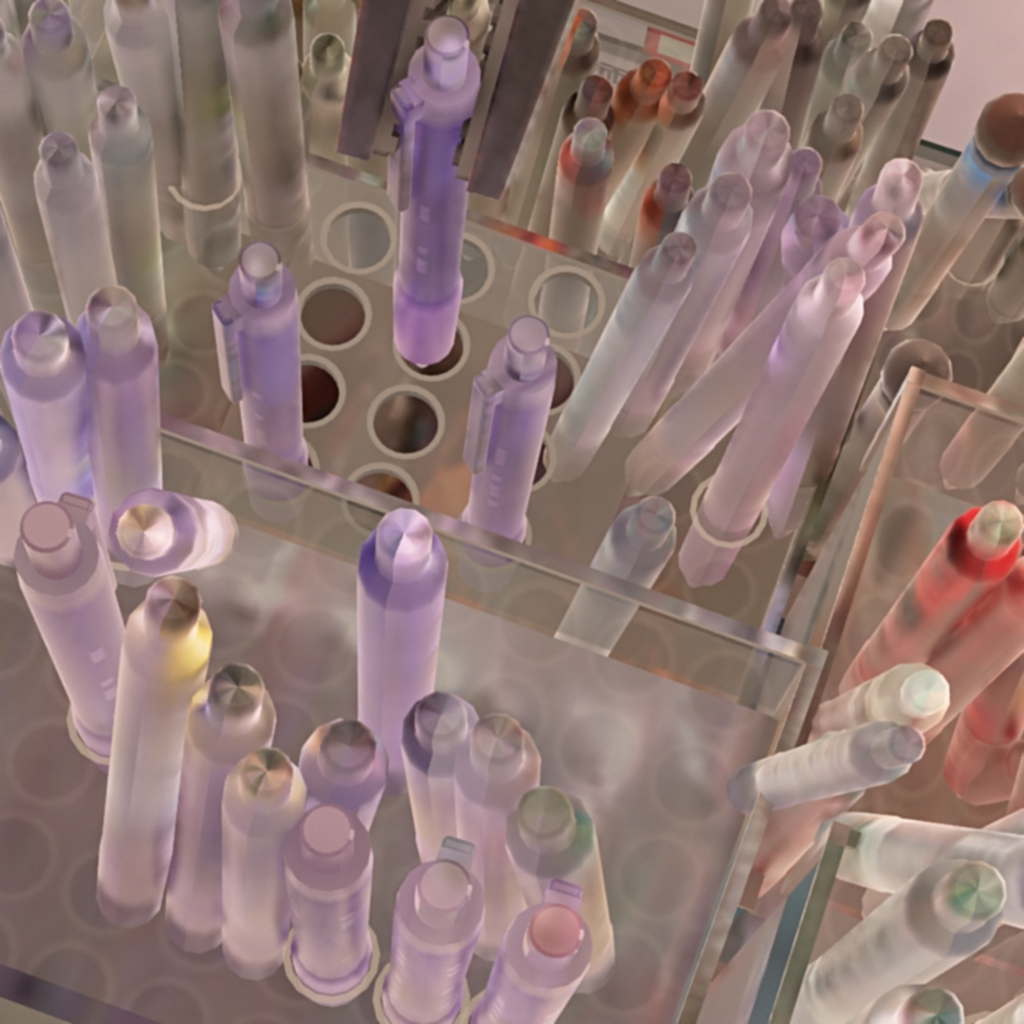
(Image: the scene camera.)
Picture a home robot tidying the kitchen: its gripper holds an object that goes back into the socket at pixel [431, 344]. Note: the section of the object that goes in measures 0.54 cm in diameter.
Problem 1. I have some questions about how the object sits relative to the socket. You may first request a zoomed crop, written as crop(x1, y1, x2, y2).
crop(330, 280, 530, 480)
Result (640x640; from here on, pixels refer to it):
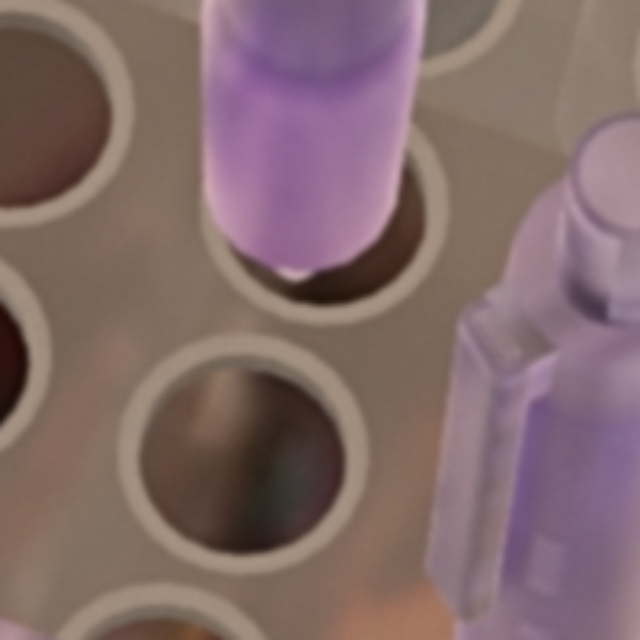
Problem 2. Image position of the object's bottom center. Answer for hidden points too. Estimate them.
[294, 268]
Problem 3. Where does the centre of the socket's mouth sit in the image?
[324, 205]
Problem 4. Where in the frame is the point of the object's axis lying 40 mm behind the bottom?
[312, 36]
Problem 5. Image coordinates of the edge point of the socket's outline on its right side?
[429, 214]
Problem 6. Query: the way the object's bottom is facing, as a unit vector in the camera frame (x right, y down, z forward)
[-0.05, 0.25, 0.97]
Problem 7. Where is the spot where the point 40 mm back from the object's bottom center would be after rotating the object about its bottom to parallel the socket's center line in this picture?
[311, 31]
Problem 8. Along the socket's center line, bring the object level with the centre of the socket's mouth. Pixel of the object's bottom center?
[292, 294]
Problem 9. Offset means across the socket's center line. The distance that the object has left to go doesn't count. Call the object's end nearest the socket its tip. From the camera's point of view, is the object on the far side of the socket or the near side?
The near side
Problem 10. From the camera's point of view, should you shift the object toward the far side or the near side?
The far side
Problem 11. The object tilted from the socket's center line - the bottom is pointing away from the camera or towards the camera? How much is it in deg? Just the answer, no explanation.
0°
